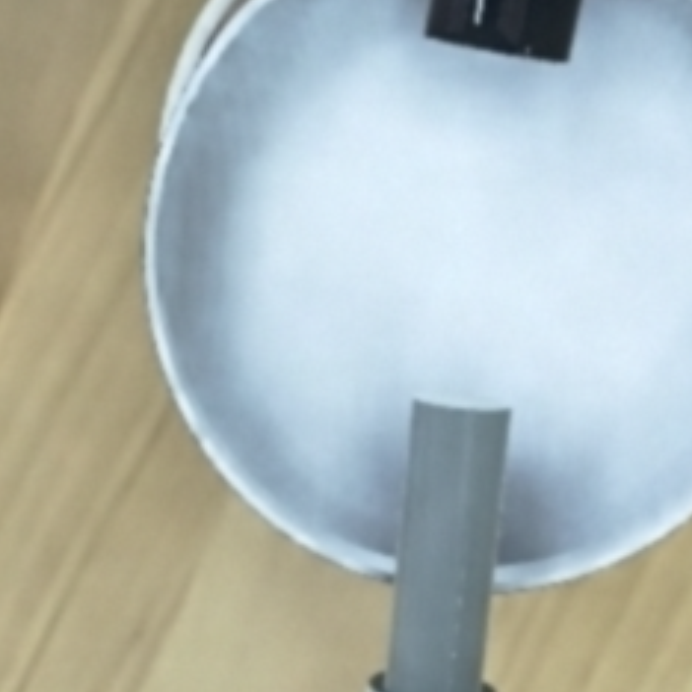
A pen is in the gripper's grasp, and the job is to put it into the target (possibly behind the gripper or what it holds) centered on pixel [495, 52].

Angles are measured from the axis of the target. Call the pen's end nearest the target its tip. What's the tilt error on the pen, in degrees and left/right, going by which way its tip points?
5° left
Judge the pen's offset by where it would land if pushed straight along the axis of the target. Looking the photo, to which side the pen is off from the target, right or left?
Right
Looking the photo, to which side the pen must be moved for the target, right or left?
Left
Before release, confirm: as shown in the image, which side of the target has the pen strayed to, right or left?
Right
